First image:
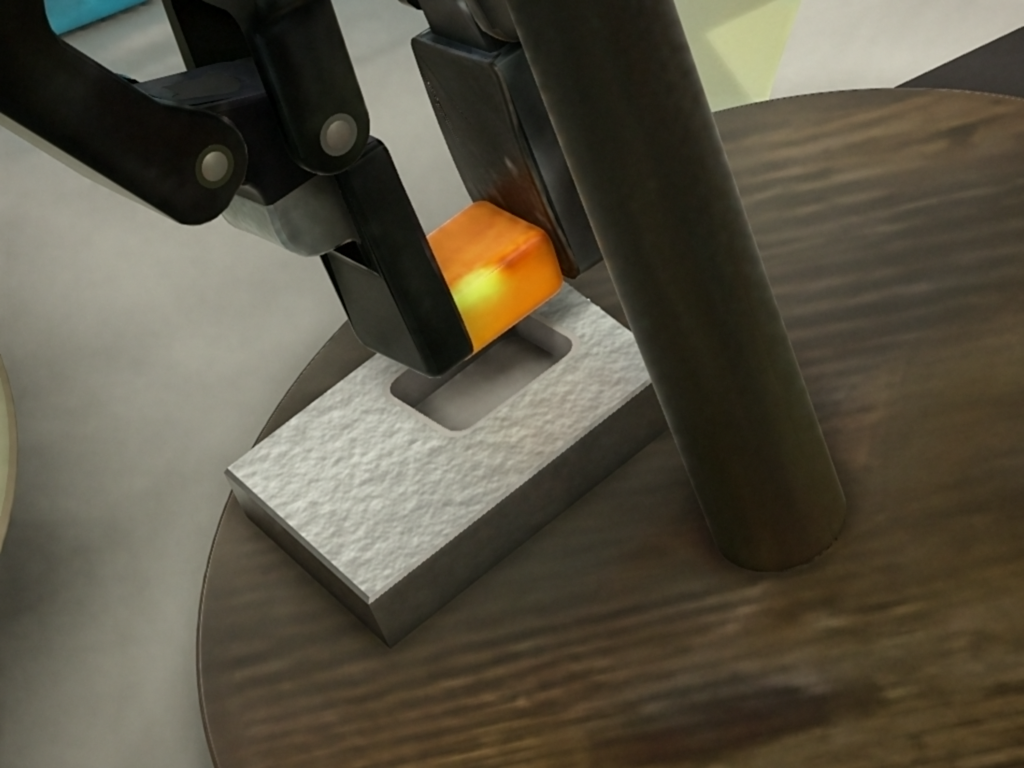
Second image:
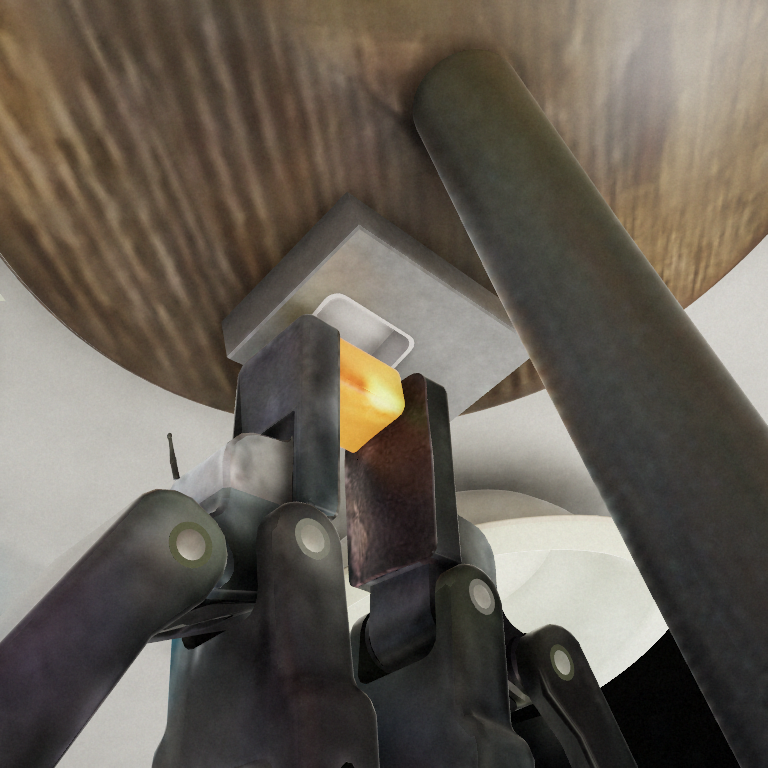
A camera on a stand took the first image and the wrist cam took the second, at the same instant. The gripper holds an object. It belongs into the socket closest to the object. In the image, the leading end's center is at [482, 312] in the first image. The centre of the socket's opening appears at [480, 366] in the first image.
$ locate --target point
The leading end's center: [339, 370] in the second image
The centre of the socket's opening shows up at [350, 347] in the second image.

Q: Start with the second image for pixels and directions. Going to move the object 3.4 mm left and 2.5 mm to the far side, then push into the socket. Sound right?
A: No. That move goes the wrong way. Tilt the object's back end 3° right, pivoting on its leading end. Shift the object 3.4 mm right and 2.5 mm to the far side. Then slide it straight in.
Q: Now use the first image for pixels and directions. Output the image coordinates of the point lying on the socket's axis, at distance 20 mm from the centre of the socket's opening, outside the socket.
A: [441, 273]
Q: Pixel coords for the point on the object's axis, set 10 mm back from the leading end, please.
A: [460, 263]
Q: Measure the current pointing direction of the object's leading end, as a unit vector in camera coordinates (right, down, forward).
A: [0.30, 0.69, 0.66]
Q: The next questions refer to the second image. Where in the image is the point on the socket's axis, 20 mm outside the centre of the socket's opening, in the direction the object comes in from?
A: [373, 422]
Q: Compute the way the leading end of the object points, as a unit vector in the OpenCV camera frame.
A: [-0.19, -0.75, 0.63]
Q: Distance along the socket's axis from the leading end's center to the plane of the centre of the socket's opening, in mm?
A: 7.4 mm
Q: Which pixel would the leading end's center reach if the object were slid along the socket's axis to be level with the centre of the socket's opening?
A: [331, 344]
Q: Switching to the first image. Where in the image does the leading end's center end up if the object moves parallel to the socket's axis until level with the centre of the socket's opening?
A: [496, 346]
